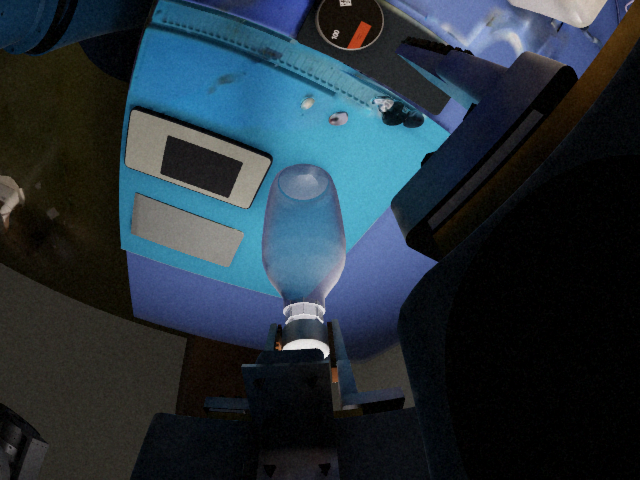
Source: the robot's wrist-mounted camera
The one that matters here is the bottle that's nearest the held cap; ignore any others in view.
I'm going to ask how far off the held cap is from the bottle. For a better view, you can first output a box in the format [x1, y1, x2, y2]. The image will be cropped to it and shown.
[260, 290, 360, 390]
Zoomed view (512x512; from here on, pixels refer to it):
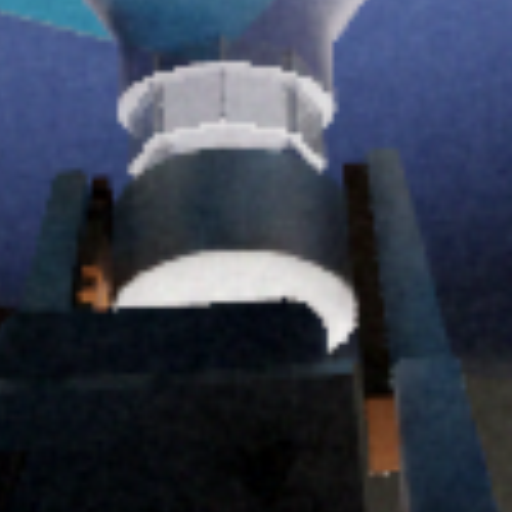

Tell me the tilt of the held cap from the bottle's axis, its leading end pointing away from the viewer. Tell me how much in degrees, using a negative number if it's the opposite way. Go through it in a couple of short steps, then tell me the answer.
If it were straight, the held cap would be seen about 65° from end-on
It's seen about 53° from end-on
Its back end leans 65 - 53 = 12° toward the viewer, so its leading end points away from the viewer
Answer: 12

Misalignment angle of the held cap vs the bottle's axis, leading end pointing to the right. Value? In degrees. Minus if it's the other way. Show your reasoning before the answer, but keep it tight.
Leading end at (231, 215)
10 mm back along its center line: (233, 280)
If it were straight, that would be at (233, 287)
The difference has a component of 0.1 px to the right
At about 8.22 px/mm, that's 0.1 / 8.22 = 0.0 mm
Its back end leans asin(0.0 / 10) = 0° that way
Answer: 0
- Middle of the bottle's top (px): (227, 168)
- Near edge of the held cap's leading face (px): (230, 140)
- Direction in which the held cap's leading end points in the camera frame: [-0.05, -0.56, 0.82]
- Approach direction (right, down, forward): [-0.05, -0.72, 0.69]
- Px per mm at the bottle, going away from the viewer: 3.5
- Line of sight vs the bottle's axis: 63°
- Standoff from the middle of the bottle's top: 5.0 mm
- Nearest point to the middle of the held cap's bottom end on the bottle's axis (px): (227, 204)
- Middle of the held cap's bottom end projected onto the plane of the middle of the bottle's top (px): (231, 180)
